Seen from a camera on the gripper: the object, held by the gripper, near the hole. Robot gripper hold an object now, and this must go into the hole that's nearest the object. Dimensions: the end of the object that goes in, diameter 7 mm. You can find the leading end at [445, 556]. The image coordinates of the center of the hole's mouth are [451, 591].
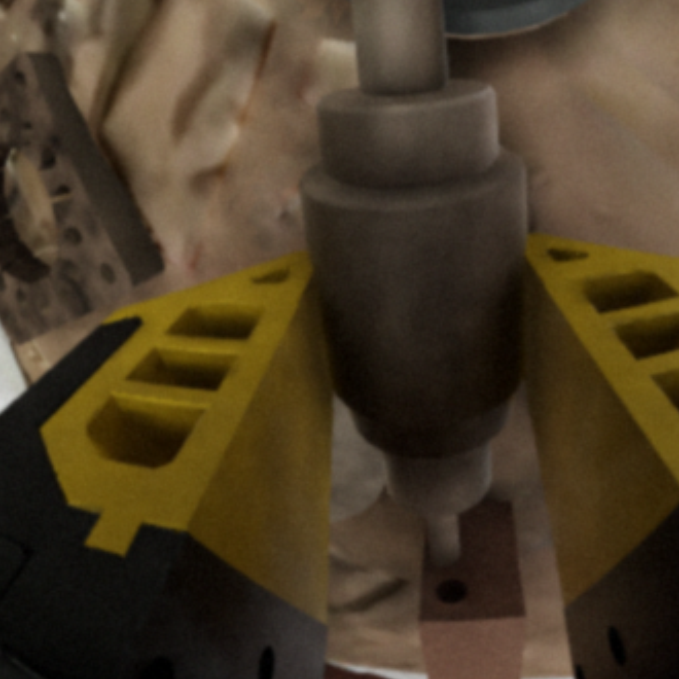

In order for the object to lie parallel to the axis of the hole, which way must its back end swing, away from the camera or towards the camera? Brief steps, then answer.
If it were straight, the object would be seen about 38° from end-on
It's seen about 33° from end-on
Its back end leans 38 - 33 = 5° towards the camera, so its leading end points away from the camera
Final answer: Away

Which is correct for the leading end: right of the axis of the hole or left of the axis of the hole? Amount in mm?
Left, 0.7 mm

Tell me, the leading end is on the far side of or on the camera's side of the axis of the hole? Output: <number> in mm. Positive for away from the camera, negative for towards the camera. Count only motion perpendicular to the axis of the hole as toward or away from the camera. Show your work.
Leading end at [445, 556], hole at [451, 591]
Gap along the axis ≈ 1.6 mm
Pushed straight in, it lands at [445, 560]
Its miss has a component of 31.6 px away from the camera
Scale that way ≈ 2.92 px/mm
Offset = 31.6 / 2.92 = 10.8 mm
Final answer: 10.8

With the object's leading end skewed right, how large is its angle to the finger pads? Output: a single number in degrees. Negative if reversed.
1

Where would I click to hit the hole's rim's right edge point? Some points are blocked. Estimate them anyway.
[468, 589]

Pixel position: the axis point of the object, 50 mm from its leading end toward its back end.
[433, 426]

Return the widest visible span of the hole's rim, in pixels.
34 px

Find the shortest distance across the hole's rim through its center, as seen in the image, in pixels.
24 px

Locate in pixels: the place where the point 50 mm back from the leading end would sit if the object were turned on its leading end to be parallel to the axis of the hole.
[432, 412]
